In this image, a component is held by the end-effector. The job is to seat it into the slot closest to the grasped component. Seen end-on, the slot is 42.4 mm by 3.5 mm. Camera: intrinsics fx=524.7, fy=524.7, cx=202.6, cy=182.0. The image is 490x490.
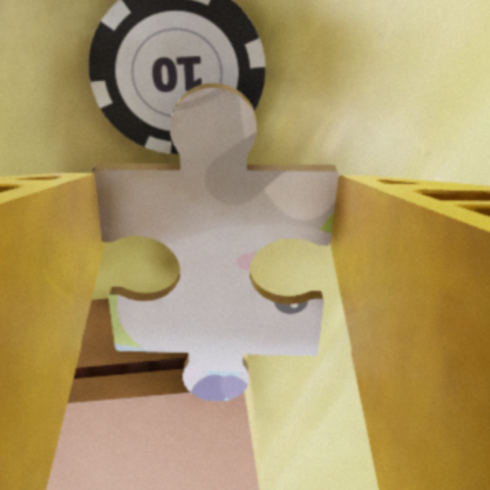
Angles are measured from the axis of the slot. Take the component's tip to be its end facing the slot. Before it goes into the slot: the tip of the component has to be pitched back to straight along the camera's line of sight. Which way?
Toward the lens
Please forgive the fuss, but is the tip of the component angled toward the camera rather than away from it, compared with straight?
No
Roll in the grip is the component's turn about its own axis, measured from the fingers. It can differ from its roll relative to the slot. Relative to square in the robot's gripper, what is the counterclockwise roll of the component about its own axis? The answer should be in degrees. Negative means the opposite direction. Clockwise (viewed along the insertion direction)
-1
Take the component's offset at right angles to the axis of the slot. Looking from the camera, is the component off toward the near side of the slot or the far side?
Near side
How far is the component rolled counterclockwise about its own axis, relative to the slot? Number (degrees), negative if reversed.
-2
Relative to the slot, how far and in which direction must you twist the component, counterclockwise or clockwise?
Twist it 2° counterclockwise.
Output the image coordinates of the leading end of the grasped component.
(216, 396)
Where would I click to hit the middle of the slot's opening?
(119, 369)
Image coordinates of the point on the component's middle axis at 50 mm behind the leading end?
(214, 198)
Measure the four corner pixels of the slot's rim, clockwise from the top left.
(38, 371), (205, 355), (205, 366), (34, 382)
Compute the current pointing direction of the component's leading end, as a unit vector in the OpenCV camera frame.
[0.02, 0.88, 0.47]
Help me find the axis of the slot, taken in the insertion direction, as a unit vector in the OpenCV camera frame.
[0.14, 0.88, 0.46]
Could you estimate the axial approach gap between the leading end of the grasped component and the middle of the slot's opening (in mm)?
2 mm
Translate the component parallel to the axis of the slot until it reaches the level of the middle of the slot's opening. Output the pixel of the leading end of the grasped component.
(217, 402)
